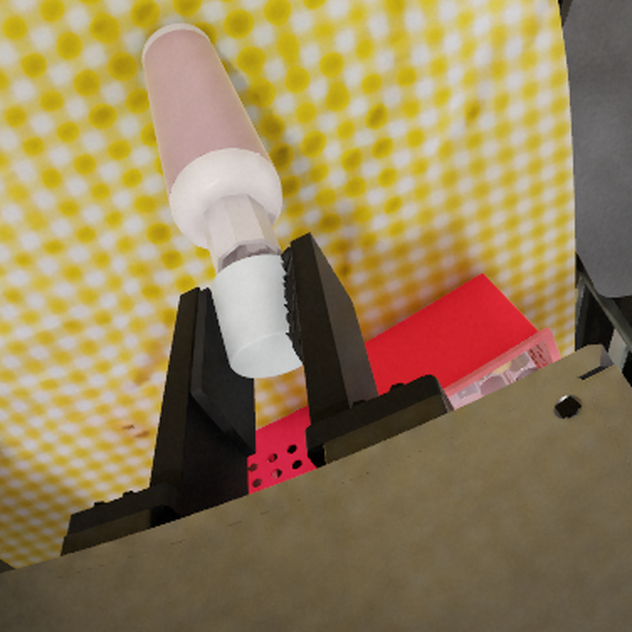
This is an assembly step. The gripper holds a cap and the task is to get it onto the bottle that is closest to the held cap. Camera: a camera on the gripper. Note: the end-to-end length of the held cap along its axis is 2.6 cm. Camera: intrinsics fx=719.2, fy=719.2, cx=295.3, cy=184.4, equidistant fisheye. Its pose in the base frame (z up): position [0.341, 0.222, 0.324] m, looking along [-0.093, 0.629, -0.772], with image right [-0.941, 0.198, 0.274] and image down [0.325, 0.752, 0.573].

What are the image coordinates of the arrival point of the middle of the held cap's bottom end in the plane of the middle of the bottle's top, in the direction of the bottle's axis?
[250, 270]

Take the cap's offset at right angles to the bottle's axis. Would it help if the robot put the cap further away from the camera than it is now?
No

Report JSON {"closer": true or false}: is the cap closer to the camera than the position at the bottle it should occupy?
{"closer": false}

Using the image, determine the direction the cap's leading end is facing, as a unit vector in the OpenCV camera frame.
[-0.27, -0.74, 0.62]

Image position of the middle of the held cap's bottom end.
[253, 280]

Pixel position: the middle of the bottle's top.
[249, 264]

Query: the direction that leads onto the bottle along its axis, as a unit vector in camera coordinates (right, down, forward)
[-0.27, -0.57, 0.77]

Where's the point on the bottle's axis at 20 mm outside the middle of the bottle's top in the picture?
[266, 312]

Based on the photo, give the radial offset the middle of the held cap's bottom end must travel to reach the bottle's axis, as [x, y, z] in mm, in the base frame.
[-0.4, -2.5, 0.0]

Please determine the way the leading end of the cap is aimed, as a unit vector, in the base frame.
[-0.04, -0.22, -0.97]

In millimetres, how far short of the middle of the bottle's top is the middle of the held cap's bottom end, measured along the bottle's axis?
4 mm

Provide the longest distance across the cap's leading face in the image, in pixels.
88 px

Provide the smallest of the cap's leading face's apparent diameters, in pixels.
47 px

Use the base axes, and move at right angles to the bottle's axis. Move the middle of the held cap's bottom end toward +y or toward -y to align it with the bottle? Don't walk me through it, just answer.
-y

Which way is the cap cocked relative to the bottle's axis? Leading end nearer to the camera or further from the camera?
nearer

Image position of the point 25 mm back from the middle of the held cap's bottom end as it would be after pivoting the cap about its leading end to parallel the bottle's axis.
[275, 342]

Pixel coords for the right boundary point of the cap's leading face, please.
[296, 267]

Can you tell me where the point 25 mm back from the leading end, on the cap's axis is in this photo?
[275, 354]
